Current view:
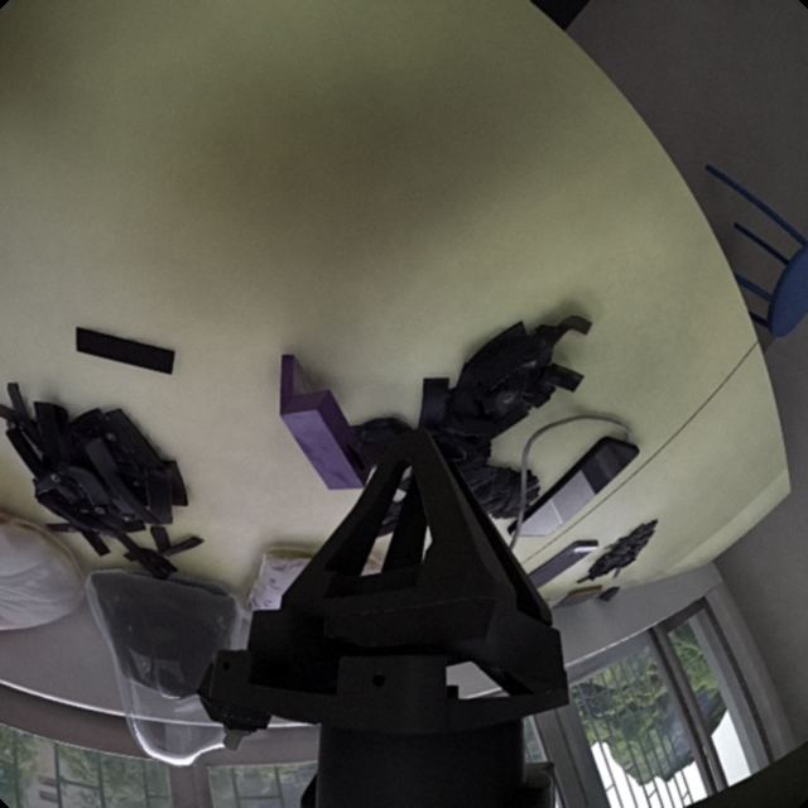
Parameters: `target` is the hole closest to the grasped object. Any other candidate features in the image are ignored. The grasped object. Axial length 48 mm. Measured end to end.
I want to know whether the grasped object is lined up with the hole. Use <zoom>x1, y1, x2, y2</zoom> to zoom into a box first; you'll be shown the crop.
<zoom>310, 350, 510, 550</zoom>
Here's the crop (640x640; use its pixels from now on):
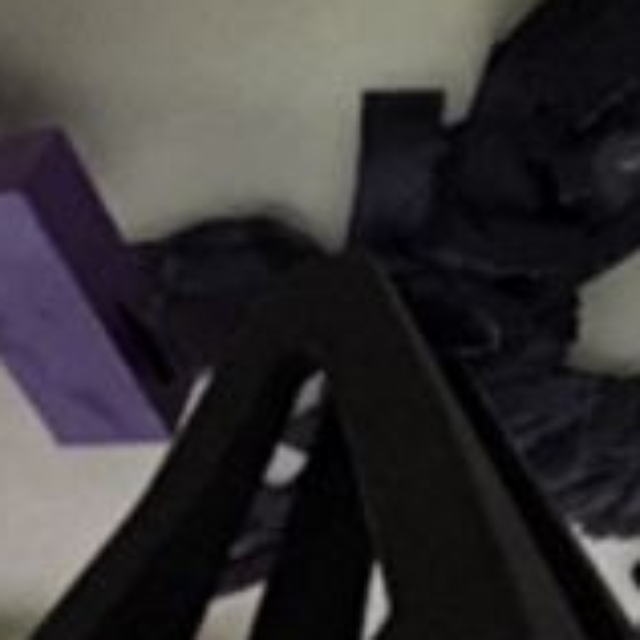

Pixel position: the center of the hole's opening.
[145, 340]

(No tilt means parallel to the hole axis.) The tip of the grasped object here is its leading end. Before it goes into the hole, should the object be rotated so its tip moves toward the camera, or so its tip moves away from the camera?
It should be rotated so its tip moves toward the camera.

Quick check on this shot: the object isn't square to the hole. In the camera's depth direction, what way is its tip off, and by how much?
Away from the camera, 10°

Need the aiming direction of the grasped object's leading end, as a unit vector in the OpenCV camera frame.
[-0.83, 0.14, 0.55]

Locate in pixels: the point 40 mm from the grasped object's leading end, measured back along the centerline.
[419, 317]

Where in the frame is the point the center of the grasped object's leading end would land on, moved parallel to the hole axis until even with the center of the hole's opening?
[147, 339]

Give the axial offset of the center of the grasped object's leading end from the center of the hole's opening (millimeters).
3 mm

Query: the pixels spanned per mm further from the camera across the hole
3.7

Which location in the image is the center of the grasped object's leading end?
[166, 338]
